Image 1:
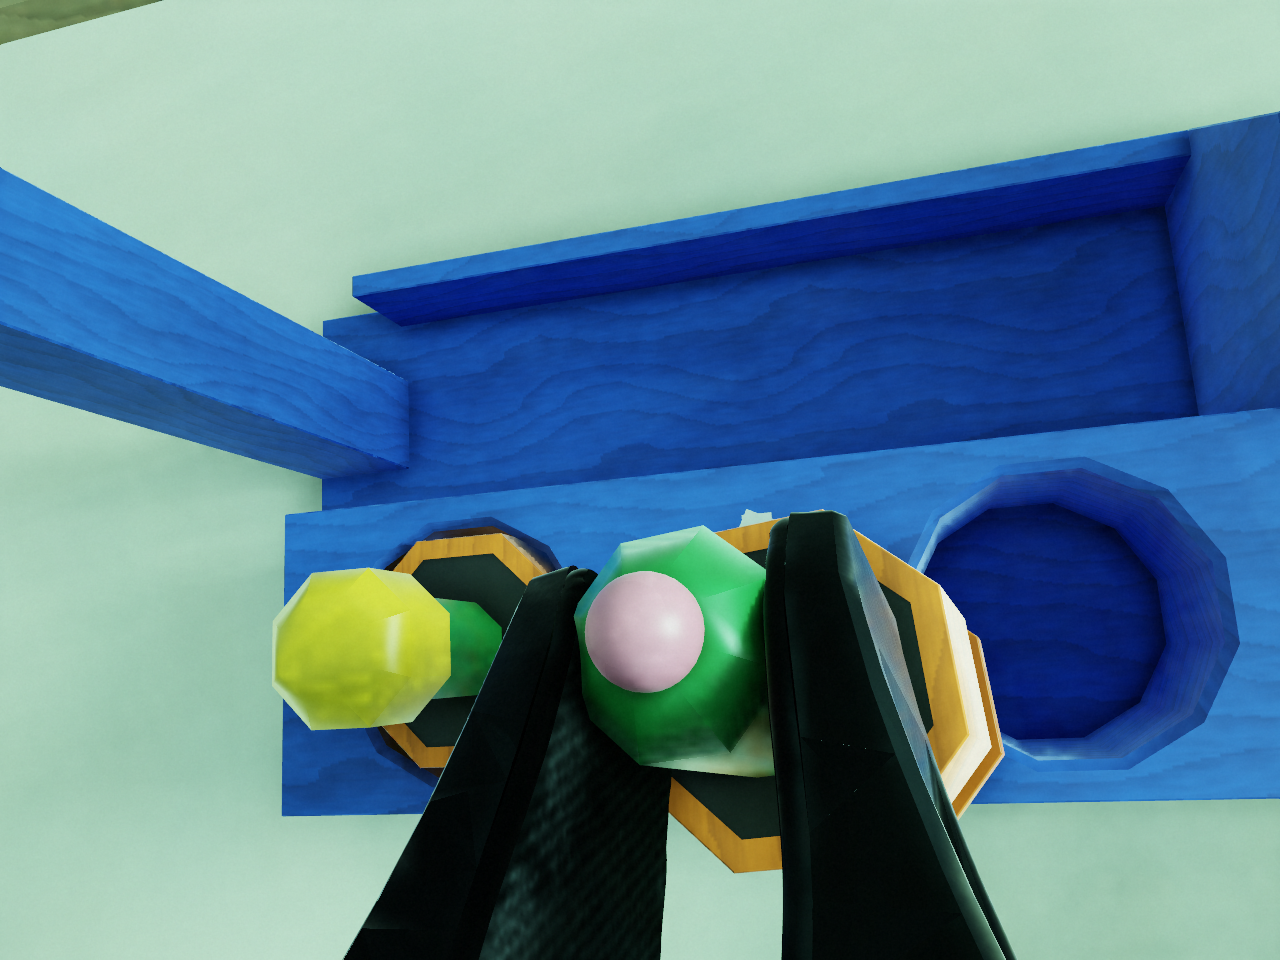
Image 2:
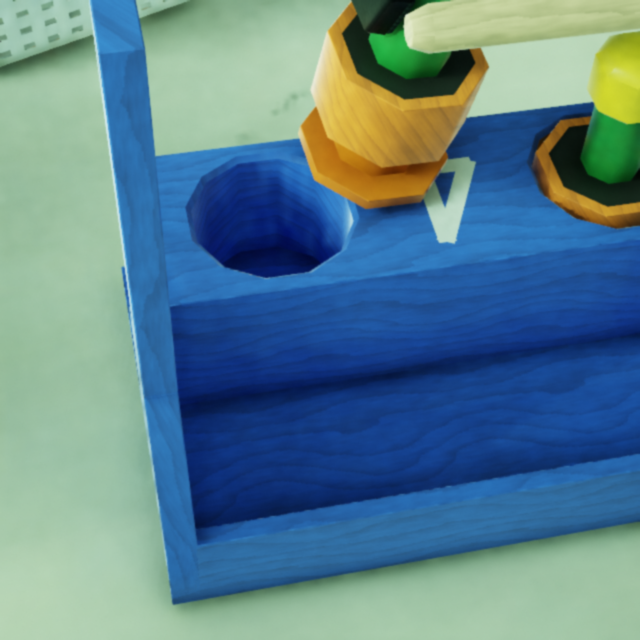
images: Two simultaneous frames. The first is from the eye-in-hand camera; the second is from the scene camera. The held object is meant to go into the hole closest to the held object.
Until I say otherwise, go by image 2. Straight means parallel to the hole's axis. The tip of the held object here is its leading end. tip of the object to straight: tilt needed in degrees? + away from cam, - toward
-6°

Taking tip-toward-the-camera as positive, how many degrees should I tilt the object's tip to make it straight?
6 degrees

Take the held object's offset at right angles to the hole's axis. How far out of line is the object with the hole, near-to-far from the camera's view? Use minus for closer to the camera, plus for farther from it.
+21.2 mm

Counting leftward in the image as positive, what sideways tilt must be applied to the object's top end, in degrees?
10°

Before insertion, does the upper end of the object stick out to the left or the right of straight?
right

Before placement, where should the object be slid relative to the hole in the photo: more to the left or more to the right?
It should be slid more to the left.
